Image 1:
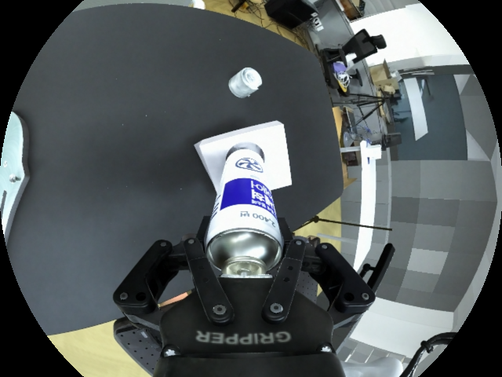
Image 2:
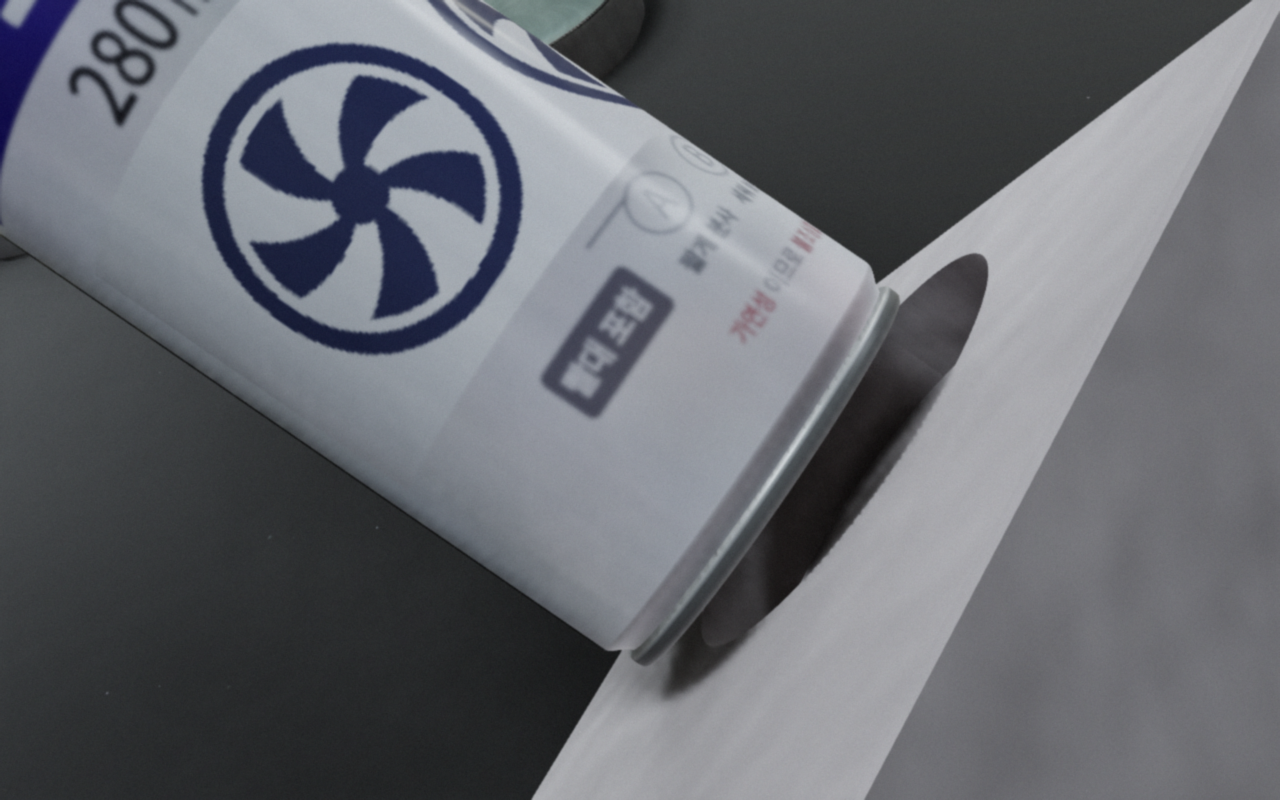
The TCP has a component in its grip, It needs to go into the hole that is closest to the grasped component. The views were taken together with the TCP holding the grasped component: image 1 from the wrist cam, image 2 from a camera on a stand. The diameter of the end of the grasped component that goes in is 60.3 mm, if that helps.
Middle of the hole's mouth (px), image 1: [245, 160]
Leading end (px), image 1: [244, 166]
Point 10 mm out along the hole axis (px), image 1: [246, 162]
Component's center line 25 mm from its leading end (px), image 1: [244, 173]
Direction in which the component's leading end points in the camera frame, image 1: [-0.03, -0.51, 0.86]
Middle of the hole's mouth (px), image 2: [838, 447]
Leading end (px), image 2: [772, 481]
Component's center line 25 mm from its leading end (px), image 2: [613, 373]
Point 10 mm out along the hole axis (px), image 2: [775, 403]
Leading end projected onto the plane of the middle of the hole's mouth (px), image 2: [799, 500]
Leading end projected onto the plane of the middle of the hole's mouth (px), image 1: [244, 165]

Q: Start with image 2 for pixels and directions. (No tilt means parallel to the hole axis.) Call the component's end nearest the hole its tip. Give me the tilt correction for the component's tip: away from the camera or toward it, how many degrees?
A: Away from the camera, 6°

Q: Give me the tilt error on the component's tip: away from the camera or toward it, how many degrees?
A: Toward the camera, 6°

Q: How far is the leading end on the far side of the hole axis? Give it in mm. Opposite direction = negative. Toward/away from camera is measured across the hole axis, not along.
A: 0.3
